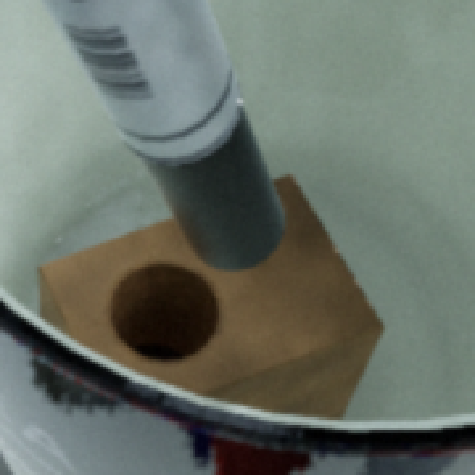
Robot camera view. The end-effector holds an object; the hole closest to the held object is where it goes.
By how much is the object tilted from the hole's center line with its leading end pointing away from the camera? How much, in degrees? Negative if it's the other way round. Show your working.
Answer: Leading end at (236, 227)
30 mm back along its center line: (172, 94)
If it were straight, that would be at (275, 48)
The difference has a component of 49.2 px towards the camera
At about 9.58 px/mm, that's 49.2 / 9.58 = 5.1 mm
Its upper end leans asin(5.1 / 30) = 10° that way, so its leading end points away from the camera
Answer: 10

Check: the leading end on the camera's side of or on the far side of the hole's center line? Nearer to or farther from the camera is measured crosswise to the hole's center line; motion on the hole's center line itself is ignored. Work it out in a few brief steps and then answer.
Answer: Leading end at (236, 227), hole at (164, 311)
Gap along the axis ≈ 28.9 mm
Pushed straight in, it lands at (210, 345)
Its miss has a component of 25.6 px towards the camera
Scale that way ≈ 7.24 px/mm
Offset = 25.6 / 7.24 = 3.5 mm
Answer: camera's side

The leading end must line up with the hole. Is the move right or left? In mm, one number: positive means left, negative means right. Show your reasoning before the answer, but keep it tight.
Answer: Leading end at (236, 227), hole at (164, 311)
Gap along the axis ≈ 28.9 mm
Pushed straight in, it lands at (210, 345)
Its miss has a component of 51.4 px right
Scale that way ≈ 8.23 px/mm
Offset = 51.4 / 8.23 = 6.2 mm
Answer: 6.2

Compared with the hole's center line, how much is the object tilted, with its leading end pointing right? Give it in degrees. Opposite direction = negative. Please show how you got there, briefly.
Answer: Leading end at (236, 227)
30 mm back along its center line: (172, 94)
If it were straight, that would be at (275, 48)
The difference has a component of 93.4 px left
At about 12.05 px/mm, that's 93.4 / 12.05 = 7.8 mm
Its upper end leans asin(7.8 / 30) = 15° that way, so its leading end points right
Answer: 15

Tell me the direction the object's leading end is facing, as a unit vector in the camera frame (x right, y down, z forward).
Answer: [0.38, 0.35, 0.86]

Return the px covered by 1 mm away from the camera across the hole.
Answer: 7.1
